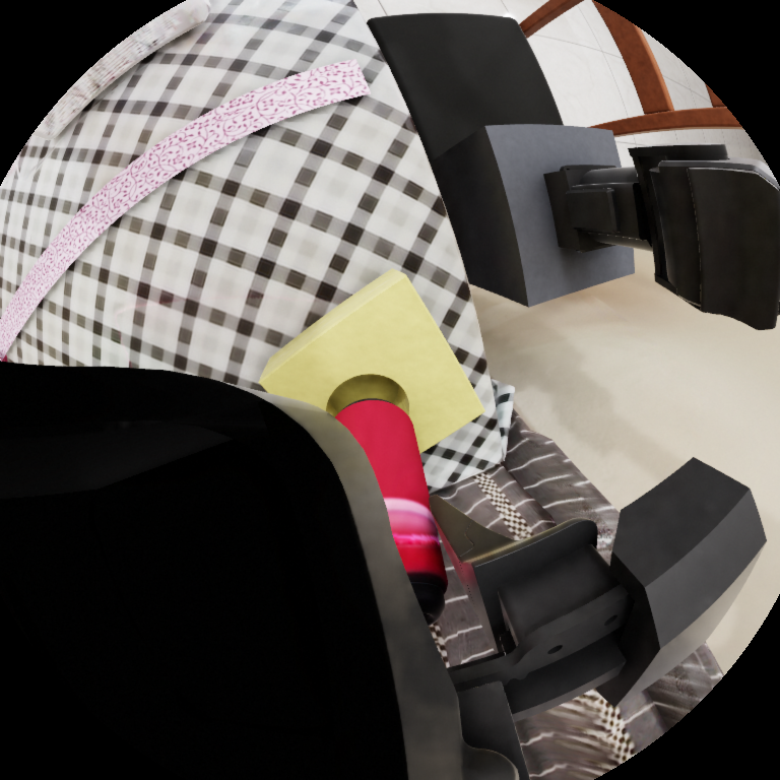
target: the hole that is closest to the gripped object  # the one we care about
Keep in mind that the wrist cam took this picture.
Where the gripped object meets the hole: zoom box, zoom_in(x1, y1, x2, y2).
zoom_in(270, 310, 440, 480)
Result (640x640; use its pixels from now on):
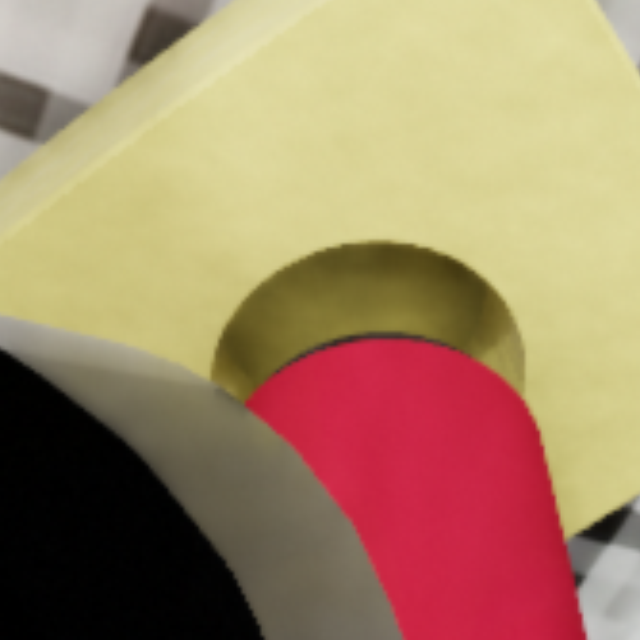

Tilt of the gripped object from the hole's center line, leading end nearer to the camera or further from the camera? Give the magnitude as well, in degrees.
0 deg

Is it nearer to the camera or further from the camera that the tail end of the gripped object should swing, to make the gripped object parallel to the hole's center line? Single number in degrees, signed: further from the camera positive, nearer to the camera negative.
0

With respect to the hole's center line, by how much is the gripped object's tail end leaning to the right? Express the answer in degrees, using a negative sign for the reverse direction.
-3

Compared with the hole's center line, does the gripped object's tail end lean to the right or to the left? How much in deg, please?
3 deg left

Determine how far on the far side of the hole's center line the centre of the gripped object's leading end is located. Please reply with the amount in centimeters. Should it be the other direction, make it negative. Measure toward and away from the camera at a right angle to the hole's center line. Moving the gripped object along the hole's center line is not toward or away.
0.8

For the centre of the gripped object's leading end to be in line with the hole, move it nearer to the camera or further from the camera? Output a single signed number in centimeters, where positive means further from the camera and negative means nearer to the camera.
-0.8
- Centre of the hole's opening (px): [369, 385]
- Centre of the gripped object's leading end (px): [378, 450]
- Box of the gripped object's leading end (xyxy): [237, 328, 517, 555]
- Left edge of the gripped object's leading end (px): [241, 474]
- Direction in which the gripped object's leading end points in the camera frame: [-0.12, -0.47, 0.87]
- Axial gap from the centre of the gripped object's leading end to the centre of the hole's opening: 0.7 cm
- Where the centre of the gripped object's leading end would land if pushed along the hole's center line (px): [373, 426]
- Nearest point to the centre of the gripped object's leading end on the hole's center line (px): [375, 408]
